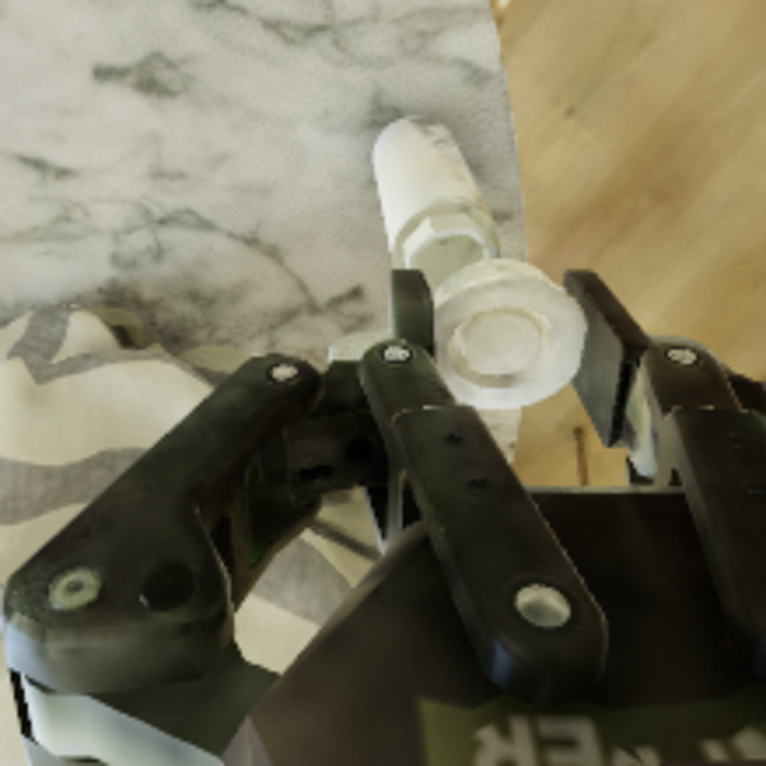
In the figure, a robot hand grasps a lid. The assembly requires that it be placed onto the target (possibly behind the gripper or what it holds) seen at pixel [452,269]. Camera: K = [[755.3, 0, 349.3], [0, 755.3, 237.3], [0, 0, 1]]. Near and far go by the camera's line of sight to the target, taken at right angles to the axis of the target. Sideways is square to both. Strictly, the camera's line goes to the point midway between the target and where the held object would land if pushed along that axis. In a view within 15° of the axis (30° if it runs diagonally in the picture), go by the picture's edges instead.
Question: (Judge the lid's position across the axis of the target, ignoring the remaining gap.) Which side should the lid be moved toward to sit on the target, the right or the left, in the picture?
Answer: left
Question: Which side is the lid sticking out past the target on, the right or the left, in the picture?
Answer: right
